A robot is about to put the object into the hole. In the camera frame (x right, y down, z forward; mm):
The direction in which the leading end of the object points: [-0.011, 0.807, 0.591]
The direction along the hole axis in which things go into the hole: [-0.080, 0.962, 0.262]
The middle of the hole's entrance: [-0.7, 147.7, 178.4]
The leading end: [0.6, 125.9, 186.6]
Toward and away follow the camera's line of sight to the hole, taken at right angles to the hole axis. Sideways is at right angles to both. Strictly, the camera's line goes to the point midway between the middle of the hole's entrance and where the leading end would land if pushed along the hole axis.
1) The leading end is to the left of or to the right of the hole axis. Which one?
left

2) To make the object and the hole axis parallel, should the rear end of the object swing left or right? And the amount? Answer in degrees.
1.5 degrees right

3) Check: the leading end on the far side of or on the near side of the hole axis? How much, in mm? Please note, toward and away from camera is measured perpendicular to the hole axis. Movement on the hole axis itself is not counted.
14 mm to the far side

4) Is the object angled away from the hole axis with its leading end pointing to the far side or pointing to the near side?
far side
